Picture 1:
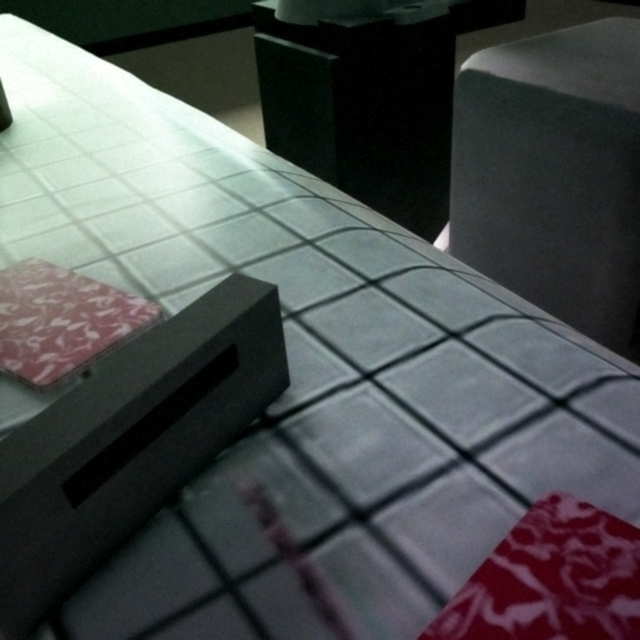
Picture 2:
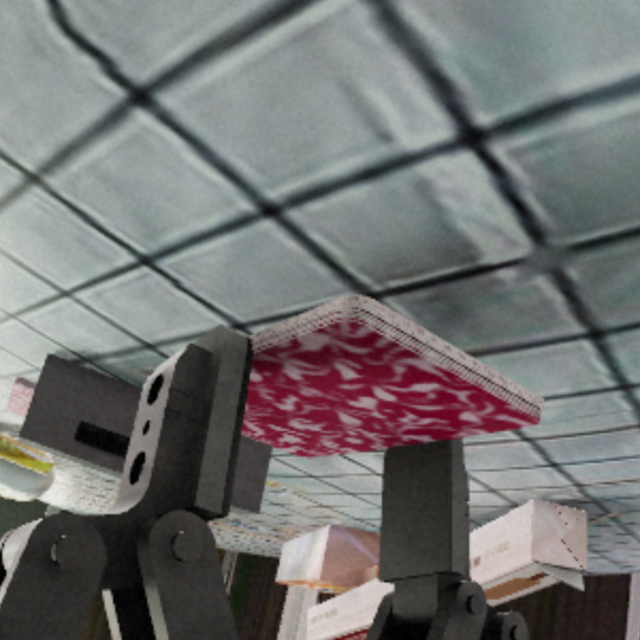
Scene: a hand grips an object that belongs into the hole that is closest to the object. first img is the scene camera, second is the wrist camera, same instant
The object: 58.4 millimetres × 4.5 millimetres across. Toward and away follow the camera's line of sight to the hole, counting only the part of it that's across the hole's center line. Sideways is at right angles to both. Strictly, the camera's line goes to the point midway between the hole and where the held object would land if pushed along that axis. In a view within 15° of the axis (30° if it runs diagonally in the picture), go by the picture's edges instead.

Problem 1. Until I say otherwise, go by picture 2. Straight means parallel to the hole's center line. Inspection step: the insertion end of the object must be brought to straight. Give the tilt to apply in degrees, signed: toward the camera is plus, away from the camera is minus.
-6°
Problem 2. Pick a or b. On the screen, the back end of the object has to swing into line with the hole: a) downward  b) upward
b
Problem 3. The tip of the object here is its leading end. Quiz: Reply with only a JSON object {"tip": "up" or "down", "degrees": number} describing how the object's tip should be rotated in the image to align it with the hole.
{"tip": "down", "degrees": 8}
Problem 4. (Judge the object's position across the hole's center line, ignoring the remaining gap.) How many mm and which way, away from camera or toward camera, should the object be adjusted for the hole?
2.2 mm toward the camera.
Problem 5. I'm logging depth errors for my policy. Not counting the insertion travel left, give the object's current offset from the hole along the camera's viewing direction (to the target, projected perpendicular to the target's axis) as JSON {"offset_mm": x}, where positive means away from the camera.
{"offset_mm": 2.2}
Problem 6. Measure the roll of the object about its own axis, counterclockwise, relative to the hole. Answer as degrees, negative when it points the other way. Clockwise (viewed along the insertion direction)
0
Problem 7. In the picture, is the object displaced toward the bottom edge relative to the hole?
Yes
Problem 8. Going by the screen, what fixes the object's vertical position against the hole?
Bring it higher
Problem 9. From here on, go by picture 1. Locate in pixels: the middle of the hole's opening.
(161, 418)
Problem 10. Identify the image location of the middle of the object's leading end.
(475, 577)
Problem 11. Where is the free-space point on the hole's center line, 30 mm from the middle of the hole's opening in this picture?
(250, 459)
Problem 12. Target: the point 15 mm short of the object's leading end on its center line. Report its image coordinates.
(545, 621)
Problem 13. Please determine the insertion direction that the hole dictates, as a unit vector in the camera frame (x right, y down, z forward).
[-0.83, -0.26, 0.50]
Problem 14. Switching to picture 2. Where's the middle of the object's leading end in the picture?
(227, 421)
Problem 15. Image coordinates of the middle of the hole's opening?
(146, 454)
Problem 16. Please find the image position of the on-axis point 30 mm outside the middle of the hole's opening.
(164, 444)
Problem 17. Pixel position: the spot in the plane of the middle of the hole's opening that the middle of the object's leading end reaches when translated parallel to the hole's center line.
(153, 458)
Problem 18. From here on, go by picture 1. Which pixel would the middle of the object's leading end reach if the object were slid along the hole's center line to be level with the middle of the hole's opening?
(151, 425)
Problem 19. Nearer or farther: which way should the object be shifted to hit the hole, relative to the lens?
Farther
